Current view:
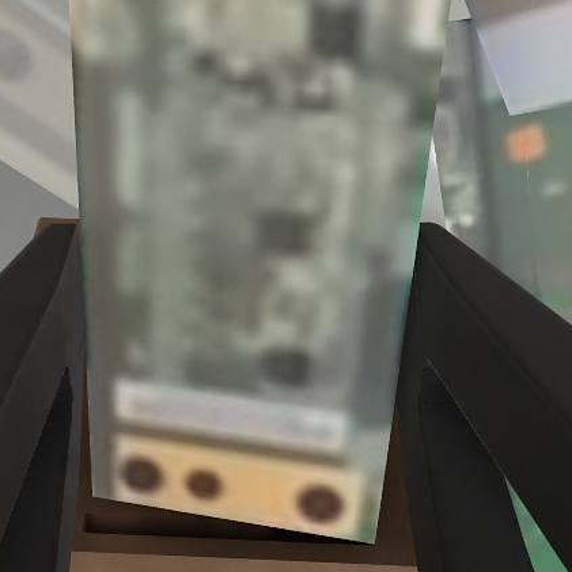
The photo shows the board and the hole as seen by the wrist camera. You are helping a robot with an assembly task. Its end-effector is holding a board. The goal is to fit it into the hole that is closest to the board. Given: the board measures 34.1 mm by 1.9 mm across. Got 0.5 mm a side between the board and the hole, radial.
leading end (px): (231, 514)
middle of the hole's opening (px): (228, 529)
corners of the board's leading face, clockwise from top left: (97, 486), (376, 534), (374, 545), (92, 496)
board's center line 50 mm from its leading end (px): (249, 112)
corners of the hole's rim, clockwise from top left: (84, 513), (372, 525), (375, 545), (82, 532)
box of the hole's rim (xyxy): [82, 513, 375, 545]
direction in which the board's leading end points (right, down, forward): [-0.02, 0.85, 0.52]
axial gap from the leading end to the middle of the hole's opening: 3 mm
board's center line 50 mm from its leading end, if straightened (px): (260, 155)
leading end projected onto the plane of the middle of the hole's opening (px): (230, 529)
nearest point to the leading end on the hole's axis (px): (229, 514)

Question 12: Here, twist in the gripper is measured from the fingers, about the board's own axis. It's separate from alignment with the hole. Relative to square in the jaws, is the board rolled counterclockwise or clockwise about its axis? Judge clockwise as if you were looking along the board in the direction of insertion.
clockwise

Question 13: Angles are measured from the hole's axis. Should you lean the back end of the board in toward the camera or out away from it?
toward

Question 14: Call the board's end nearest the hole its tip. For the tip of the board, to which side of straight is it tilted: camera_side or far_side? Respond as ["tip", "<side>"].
["tip", "camera_side"]

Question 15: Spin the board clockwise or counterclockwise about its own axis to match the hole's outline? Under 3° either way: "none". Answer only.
counterclockwise

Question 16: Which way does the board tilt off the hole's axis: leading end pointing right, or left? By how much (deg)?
right, 1.6°

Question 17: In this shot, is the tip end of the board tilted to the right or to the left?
It's tilted to the right.
